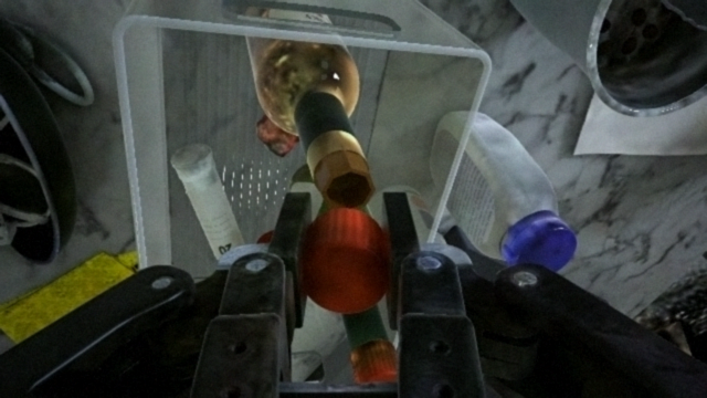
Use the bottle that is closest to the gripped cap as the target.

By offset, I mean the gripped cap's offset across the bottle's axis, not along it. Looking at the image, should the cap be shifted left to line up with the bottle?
No

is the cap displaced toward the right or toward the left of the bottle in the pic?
toward the left

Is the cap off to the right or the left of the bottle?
It's off to the left.

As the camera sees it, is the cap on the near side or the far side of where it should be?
the near side

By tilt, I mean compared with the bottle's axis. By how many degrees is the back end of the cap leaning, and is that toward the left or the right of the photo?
9°, toward the left.

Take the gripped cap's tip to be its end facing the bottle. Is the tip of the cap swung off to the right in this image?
Yes.

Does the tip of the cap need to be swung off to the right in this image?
No.

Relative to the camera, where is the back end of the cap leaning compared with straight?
Toward the camera
